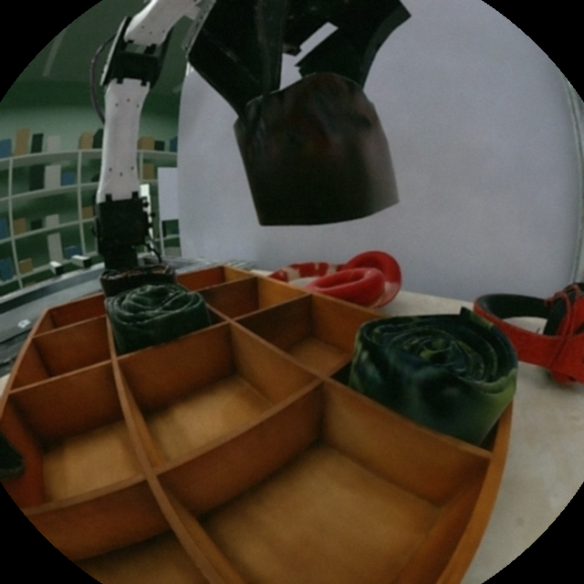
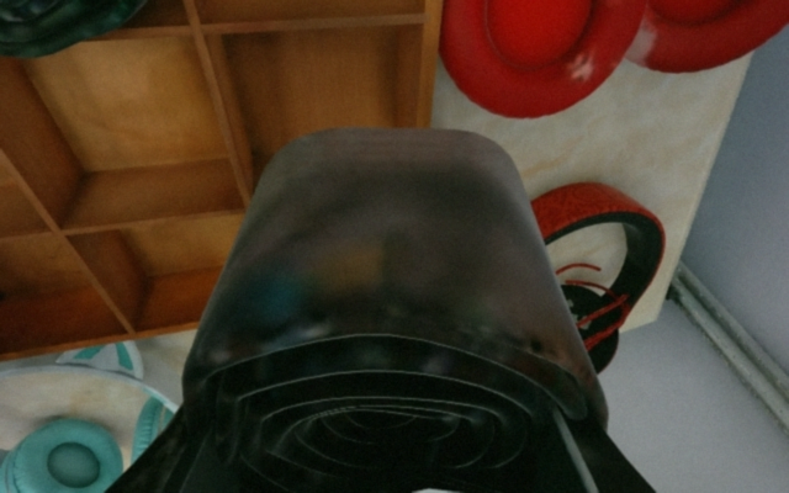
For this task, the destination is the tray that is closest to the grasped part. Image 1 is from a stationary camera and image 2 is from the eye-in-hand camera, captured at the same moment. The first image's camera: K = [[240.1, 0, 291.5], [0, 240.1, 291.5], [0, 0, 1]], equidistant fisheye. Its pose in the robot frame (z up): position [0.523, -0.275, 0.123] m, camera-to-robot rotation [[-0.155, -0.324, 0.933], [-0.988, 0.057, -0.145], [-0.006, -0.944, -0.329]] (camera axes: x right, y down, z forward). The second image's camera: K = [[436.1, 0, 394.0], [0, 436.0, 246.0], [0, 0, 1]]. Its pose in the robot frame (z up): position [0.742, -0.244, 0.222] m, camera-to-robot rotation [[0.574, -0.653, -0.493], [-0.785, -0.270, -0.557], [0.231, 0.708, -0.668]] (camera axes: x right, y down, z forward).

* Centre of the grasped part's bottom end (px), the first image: [328, 209]
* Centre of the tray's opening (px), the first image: [315, 322]
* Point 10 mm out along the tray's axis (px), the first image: [316, 308]
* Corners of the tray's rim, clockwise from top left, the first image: [233, 320], [312, 293], [394, 320], [322, 375]
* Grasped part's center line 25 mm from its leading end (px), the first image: [321, 171]
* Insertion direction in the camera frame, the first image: [0.01, 0.94, 0.33]
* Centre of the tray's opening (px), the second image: [327, 125]
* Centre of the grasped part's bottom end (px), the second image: [389, 239]
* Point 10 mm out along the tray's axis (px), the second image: [330, 138]
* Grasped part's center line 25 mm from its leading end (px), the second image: [389, 298]
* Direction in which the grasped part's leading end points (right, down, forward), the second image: [0.00, -0.69, 0.72]
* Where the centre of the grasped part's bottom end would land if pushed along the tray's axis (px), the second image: [352, 122]
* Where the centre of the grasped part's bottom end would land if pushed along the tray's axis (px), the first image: [325, 317]

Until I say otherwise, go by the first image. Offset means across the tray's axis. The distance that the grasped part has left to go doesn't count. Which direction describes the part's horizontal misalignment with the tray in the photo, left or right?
Right

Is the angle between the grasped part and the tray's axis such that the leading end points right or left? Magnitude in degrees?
10° right

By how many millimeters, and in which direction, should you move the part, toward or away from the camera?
8.5 mm toward the camera

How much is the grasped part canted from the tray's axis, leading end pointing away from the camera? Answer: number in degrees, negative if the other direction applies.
9

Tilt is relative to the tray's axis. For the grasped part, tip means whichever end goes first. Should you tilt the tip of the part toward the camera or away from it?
toward
